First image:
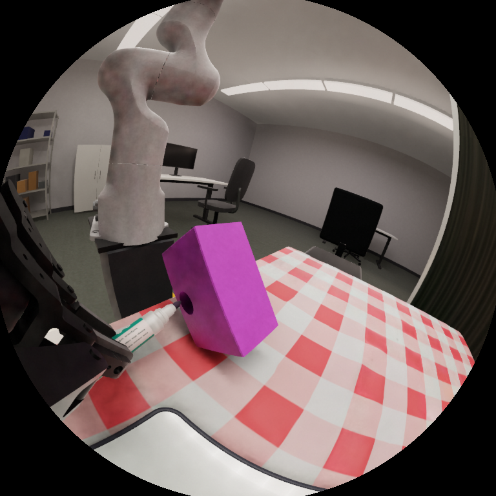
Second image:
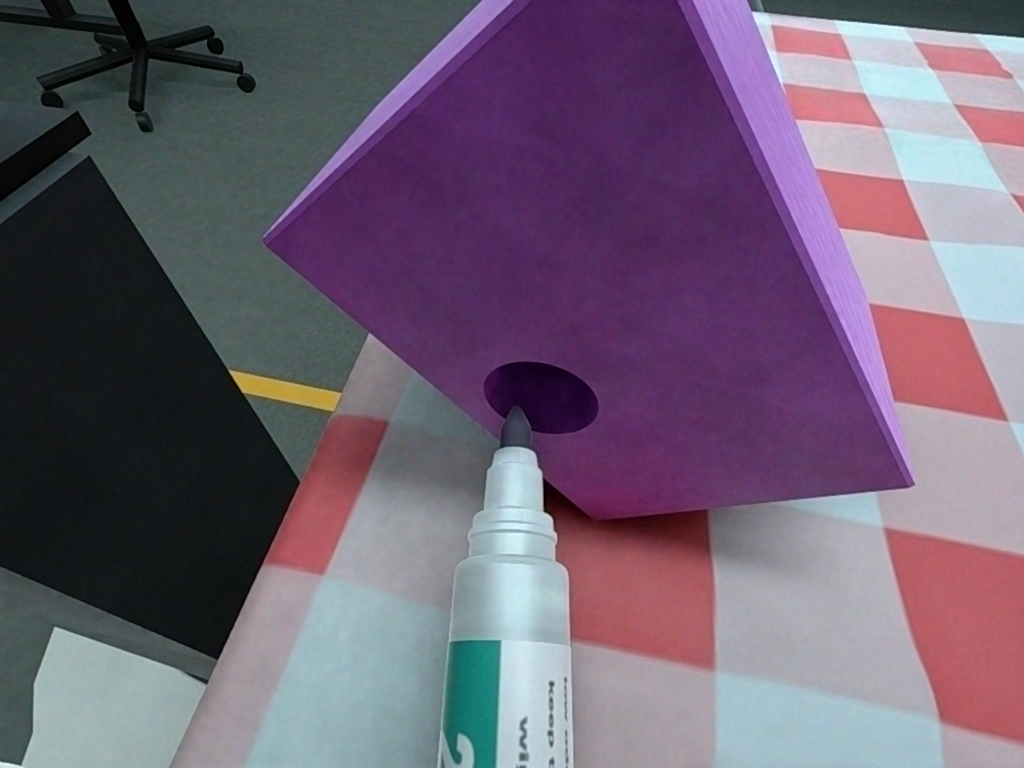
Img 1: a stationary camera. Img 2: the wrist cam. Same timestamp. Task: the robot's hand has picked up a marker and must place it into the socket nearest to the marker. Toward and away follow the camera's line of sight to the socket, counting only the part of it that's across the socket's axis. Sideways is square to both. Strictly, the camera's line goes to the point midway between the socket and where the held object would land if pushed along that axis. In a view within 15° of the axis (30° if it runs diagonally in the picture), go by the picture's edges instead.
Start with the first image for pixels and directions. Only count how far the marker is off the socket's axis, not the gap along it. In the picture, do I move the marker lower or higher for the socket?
Move it lower in the picture.
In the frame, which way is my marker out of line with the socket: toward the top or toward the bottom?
top
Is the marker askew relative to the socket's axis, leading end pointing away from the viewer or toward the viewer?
away
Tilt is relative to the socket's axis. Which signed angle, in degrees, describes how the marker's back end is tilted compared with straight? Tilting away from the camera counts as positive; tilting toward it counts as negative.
-3°
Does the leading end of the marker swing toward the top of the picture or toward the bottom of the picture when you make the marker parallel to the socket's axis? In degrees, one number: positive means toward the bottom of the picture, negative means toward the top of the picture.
13
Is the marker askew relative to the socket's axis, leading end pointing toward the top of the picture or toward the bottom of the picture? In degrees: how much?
up, 13°
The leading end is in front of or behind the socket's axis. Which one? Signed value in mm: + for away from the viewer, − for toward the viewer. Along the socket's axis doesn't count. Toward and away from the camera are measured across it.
2.0
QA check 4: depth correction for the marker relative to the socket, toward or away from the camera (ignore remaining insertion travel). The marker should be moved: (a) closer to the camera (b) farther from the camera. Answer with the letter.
a
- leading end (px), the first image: [180, 301]
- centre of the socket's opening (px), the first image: [186, 303]
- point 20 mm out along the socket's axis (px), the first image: [164, 311]
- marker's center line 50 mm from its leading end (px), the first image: [132, 337]
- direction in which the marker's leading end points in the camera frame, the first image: [0.47, -0.34, 0.81]
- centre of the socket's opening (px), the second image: [539, 400]
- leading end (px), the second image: [516, 407]
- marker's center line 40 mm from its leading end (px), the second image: [508, 678]
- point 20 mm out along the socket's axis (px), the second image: [512, 505]
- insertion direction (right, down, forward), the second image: [0.24, -0.77, 0.59]
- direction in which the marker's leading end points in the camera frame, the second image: [0.03, -0.86, 0.51]
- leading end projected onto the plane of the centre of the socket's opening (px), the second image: [520, 394]
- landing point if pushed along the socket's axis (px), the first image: [183, 300]
